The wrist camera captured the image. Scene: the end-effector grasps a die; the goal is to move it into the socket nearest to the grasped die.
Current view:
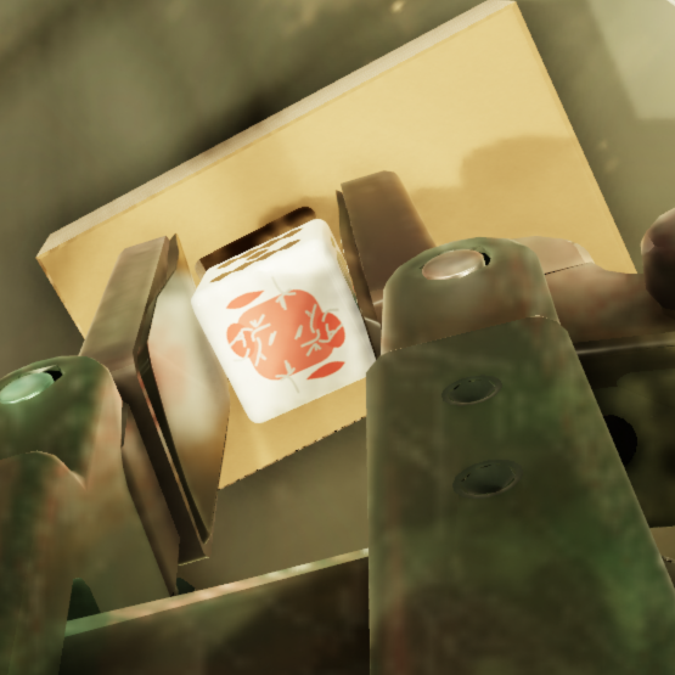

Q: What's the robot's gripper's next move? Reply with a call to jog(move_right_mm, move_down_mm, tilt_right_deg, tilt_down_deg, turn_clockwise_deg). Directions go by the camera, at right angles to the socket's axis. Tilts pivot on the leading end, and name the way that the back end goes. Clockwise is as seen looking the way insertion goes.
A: jog(-0.5, 2.5, 5, 3, -1)
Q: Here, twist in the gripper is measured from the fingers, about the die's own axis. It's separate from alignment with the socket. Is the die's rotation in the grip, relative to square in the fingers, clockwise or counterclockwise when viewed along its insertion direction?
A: Counterclockwise
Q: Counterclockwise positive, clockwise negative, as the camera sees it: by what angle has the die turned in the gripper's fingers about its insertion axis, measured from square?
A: 9.7°
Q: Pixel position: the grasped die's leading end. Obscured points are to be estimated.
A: (291, 302)
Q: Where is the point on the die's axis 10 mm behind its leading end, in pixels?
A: (289, 322)
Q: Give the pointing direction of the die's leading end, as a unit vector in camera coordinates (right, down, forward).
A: [0.06, -0.23, 0.97]
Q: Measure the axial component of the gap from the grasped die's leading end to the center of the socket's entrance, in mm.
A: 15
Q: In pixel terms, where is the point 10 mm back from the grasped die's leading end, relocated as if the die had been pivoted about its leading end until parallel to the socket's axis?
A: (297, 326)
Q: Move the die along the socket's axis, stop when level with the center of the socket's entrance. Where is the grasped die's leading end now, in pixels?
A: (284, 271)
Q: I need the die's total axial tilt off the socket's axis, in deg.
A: 5.6
